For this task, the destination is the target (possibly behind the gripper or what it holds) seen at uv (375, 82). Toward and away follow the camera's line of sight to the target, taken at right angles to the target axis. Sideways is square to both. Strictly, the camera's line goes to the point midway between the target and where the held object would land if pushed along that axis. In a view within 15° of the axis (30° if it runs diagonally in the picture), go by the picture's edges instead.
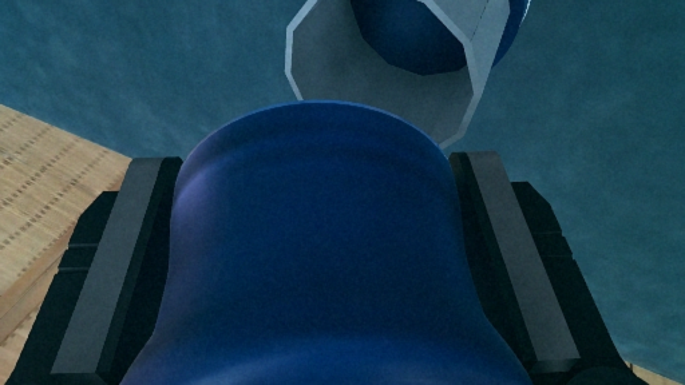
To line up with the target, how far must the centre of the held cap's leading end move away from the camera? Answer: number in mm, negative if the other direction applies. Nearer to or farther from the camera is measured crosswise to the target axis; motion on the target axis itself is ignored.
-7.3

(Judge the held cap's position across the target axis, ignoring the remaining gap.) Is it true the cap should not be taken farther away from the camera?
Yes

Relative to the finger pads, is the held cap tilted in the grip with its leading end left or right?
Left

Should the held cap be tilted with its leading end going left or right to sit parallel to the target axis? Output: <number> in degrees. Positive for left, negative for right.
-23.9

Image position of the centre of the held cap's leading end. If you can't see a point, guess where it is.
x=317, y=212

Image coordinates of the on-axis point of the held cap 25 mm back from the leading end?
x=323, y=353

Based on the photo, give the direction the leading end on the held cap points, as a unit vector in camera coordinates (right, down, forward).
[-0.06, -0.74, 0.67]

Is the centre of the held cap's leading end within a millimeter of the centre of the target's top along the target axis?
No

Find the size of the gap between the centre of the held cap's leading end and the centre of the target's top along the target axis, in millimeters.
28.9 mm

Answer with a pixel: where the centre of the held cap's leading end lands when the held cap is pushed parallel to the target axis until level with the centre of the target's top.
x=373, y=114

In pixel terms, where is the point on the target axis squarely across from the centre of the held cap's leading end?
x=315, y=179
